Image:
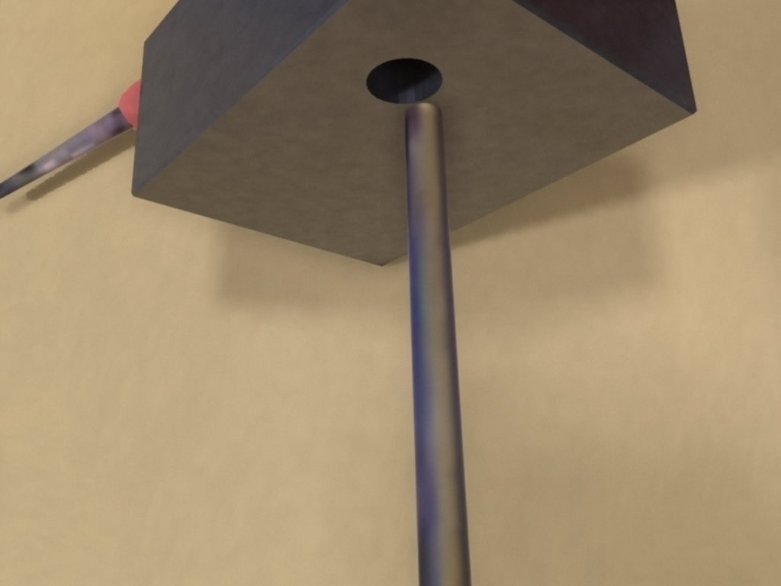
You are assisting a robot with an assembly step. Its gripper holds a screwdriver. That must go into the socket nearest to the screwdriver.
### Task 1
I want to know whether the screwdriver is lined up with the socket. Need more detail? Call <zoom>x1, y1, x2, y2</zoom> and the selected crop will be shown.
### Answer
<zoom>180, 0, 570, 390</zoom>
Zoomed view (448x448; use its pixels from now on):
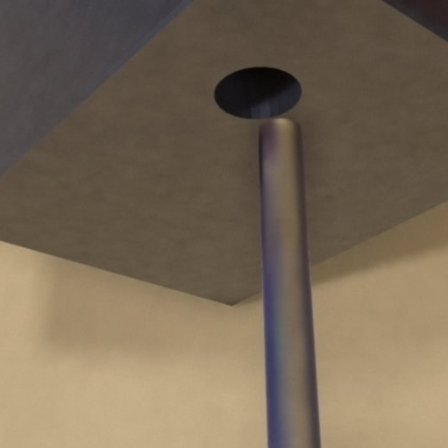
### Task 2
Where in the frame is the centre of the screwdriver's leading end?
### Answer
(279, 130)
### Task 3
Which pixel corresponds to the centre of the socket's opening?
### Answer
(257, 94)
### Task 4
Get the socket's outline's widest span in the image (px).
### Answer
88 px
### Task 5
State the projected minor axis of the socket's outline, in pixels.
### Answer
52 px
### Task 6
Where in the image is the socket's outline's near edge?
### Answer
(255, 66)
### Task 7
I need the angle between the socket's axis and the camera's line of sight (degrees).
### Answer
55°
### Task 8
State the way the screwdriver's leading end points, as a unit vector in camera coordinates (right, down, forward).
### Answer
[-0.03, -0.94, 0.34]
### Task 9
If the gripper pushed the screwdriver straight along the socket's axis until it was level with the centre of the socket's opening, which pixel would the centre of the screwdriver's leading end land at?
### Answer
(275, 65)
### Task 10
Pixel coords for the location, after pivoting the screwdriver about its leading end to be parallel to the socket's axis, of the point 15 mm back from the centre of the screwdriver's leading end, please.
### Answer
(288, 282)
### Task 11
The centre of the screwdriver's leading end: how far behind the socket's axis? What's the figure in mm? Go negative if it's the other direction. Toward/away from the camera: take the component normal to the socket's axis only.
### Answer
-4
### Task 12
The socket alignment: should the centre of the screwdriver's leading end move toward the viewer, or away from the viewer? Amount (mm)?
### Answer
Away, 4 mm
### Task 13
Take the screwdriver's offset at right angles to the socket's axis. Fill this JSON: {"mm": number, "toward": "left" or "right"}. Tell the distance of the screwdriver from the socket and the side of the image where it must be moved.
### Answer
{"mm": 2, "toward": "left"}
